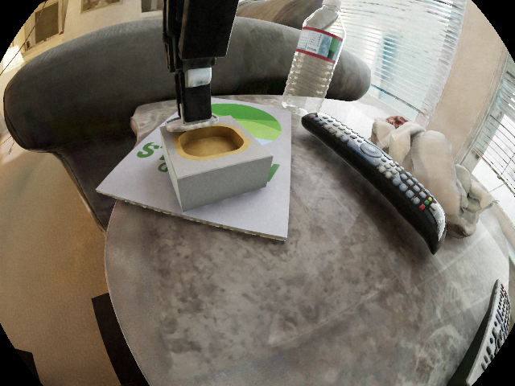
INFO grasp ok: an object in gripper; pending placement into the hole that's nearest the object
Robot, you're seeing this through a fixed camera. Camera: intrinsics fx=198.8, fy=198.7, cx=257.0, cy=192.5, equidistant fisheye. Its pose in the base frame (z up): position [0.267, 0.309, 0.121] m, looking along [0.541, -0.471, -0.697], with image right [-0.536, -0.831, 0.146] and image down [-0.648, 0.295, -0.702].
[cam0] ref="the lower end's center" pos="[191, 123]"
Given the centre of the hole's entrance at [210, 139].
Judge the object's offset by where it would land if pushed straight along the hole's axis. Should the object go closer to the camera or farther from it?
Closer

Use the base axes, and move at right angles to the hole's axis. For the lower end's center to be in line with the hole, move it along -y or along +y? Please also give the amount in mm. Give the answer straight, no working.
-y, 9 mm

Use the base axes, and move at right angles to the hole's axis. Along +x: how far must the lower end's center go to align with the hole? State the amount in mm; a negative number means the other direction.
-18

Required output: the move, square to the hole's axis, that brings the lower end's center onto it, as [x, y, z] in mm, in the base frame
[-18.4, -8.7, 0.0]

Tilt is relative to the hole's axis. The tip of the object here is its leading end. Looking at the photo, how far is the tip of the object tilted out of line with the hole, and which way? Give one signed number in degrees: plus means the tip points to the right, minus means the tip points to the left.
5°

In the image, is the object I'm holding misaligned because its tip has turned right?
Yes

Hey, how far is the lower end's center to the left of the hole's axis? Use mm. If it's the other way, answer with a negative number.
14

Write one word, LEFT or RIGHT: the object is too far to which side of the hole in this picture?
LEFT

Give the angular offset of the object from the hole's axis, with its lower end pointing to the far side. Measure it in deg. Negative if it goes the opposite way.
-10

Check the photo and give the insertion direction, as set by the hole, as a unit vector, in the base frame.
[0.00, 0.00, -1.00]
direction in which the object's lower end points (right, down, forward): [-0.02, 0.81, 0.59]
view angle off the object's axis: 75°
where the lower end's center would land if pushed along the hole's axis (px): [191, 130]
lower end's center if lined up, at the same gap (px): [210, 131]
